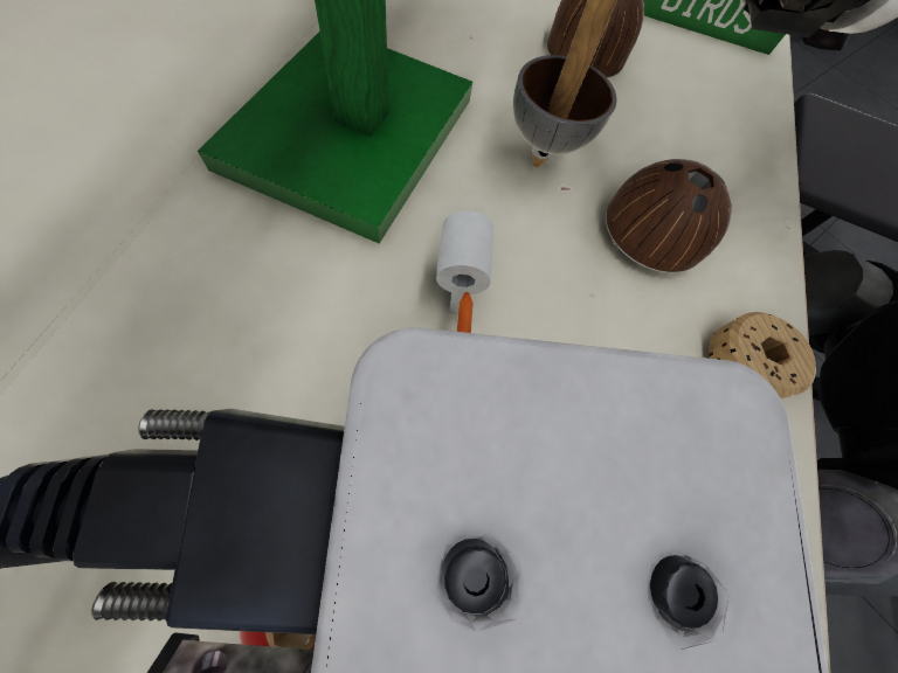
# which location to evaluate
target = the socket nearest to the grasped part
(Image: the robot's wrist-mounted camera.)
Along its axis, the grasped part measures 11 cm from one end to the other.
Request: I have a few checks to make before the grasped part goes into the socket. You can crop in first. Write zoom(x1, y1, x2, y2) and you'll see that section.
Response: zoom(410, 230, 530, 350)
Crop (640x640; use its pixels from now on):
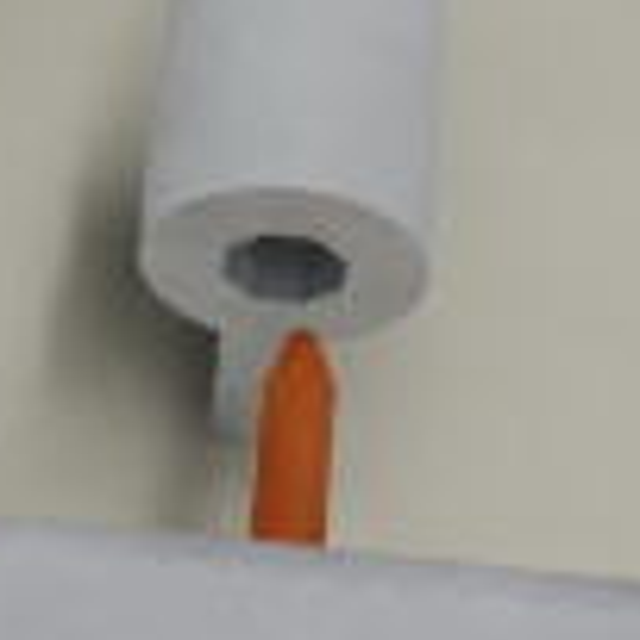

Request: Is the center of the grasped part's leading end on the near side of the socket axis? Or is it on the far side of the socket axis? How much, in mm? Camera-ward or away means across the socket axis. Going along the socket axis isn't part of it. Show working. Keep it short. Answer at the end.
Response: Leading end at x=303, y=335, socket at x=284, y=269
Gap along the axis ≈ 8.0 mm
Pushed straight in, it lands at x=309, y=261
Its miss has a component of 10.7 px to the near side
Scale that way ≈ 5.81 px/mm
Offset = 10.7 / 5.81 = 1.8 mm
Answer: 1.8 mm to the near side

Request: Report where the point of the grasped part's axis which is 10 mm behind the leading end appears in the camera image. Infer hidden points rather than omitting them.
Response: x=295, y=433

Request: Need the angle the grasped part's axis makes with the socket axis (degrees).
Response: 0
